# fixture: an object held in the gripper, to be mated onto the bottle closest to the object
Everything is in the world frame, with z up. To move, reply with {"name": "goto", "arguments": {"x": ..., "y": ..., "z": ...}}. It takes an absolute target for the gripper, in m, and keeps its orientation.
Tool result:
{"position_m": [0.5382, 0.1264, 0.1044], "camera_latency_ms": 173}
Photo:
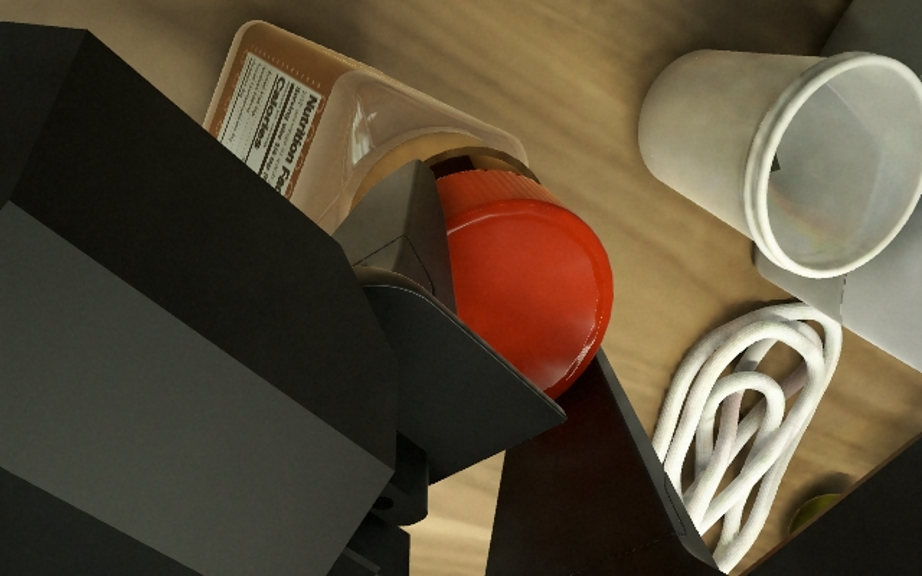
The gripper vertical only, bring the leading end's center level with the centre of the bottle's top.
{"name": "goto", "arguments": {"x": 0.5382, "y": 0.1264, "z": 0.1008}}

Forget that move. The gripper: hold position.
{"name": "goto", "arguments": {"x": 0.5382, "y": 0.1264, "z": 0.1044}}
